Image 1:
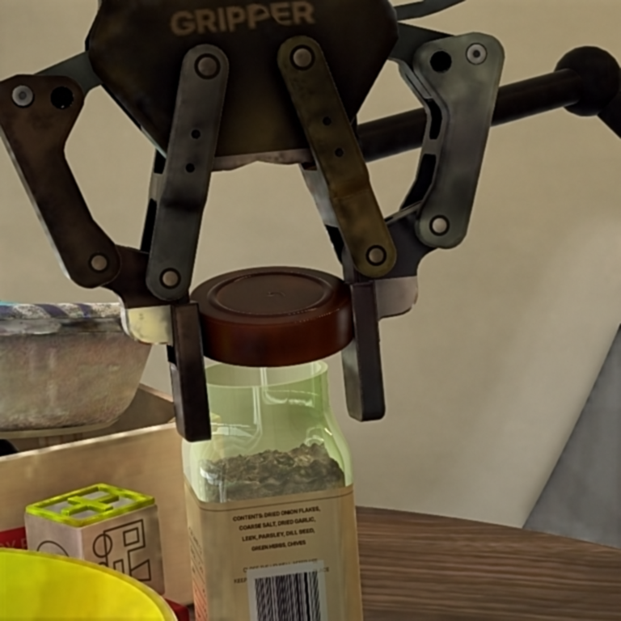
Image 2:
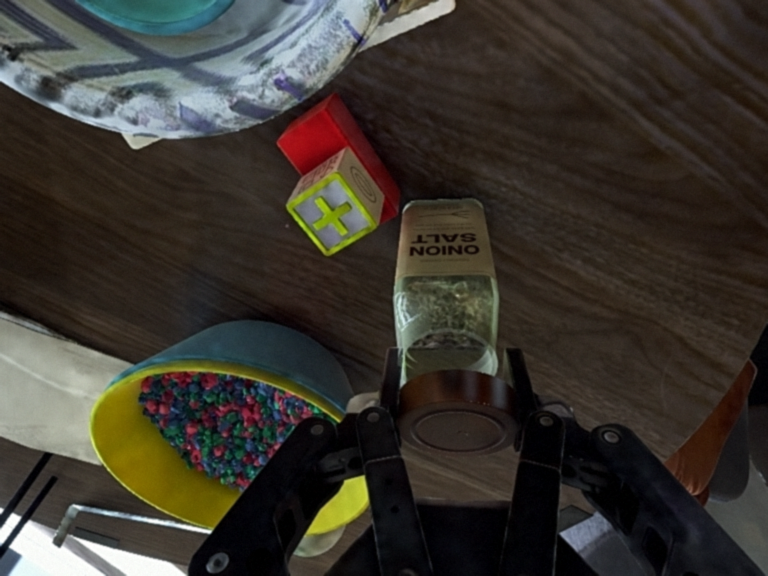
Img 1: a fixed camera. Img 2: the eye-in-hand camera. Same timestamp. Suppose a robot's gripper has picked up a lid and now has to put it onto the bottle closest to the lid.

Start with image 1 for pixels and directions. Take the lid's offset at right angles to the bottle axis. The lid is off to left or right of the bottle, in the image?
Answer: Right
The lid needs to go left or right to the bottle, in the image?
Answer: Left
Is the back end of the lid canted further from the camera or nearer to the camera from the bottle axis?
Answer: Nearer
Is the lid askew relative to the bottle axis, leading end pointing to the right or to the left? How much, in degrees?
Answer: 1° left
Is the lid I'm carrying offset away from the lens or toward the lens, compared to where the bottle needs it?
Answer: It's offset toward the lens.
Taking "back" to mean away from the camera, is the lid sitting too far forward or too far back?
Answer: too far forward
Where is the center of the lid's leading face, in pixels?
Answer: (272, 335)
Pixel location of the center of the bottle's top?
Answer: (258, 371)
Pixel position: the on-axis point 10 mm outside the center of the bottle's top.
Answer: (256, 336)
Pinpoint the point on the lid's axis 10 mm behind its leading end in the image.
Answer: (270, 301)
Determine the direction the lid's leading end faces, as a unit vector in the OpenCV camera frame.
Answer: [0.04, 0.93, 0.37]
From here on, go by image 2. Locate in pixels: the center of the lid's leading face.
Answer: (456, 402)
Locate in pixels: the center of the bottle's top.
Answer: (447, 365)
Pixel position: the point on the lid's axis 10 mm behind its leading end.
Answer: (457, 426)
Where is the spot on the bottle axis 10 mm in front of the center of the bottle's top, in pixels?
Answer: (447, 385)
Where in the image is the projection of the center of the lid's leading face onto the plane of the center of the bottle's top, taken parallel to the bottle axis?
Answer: (455, 379)
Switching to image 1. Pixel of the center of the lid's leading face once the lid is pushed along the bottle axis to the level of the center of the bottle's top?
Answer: (275, 375)
